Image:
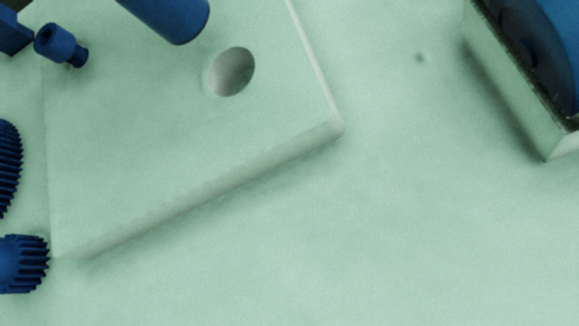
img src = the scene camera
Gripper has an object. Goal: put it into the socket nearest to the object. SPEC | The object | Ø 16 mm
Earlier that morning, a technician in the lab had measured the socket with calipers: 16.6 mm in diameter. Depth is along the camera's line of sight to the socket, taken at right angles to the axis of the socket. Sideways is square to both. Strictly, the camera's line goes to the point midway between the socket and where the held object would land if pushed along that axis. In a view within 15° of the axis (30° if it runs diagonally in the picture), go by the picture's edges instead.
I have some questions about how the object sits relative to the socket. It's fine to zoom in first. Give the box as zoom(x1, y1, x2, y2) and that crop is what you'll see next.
zoom(120, 0, 280, 160)
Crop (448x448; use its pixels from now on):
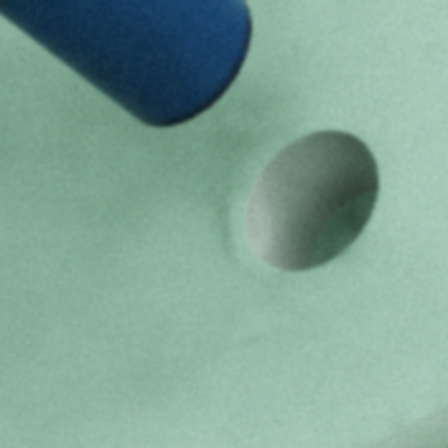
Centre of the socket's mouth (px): (309, 199)
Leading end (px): (187, 57)
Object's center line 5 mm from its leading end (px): (153, 26)
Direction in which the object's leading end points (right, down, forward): [0.41, 0.26, 0.87]
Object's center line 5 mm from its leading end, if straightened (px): (154, 25)
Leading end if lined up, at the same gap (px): (212, 114)
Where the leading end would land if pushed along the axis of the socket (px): (285, 146)
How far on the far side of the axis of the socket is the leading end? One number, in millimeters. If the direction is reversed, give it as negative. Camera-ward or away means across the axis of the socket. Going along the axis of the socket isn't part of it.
8.0
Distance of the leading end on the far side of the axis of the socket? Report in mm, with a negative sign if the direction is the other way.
8.0
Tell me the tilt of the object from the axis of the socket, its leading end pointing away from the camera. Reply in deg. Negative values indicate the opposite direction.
-0.7
